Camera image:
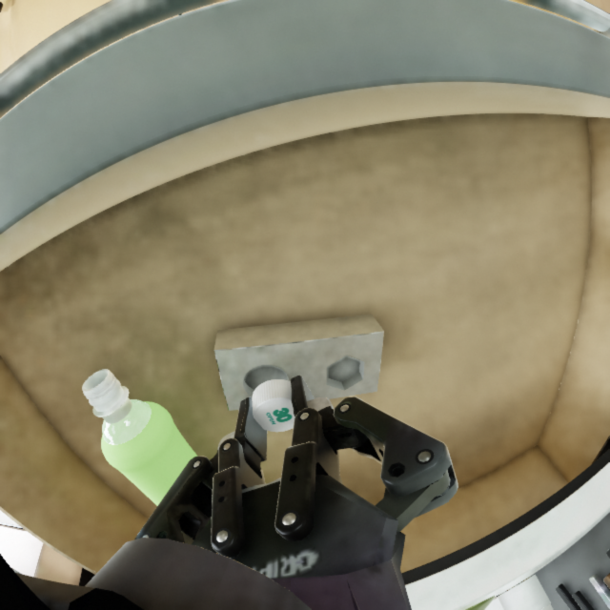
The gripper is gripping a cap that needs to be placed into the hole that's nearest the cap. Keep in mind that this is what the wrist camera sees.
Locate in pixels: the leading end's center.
(276, 397)
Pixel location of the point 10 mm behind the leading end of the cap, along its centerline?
(278, 409)
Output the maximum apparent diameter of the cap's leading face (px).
49
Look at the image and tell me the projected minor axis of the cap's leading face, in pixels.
35
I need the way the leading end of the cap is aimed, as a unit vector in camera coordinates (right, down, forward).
[-0.15, -0.45, 0.88]
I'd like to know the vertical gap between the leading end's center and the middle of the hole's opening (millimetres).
22.3
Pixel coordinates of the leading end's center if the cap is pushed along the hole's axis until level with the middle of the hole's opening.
(274, 375)
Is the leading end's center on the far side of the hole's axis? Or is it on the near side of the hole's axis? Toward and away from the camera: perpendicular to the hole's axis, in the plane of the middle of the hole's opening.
Near side
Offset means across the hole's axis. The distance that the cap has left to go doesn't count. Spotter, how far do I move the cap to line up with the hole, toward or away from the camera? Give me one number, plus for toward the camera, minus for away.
-6.4 mm
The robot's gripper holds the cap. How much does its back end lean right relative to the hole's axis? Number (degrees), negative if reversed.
-0.4
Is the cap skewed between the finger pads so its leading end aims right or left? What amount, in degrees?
0.7° right
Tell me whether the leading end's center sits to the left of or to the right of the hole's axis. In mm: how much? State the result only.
5.9 mm right
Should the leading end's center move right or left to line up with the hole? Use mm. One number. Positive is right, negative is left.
-5.9
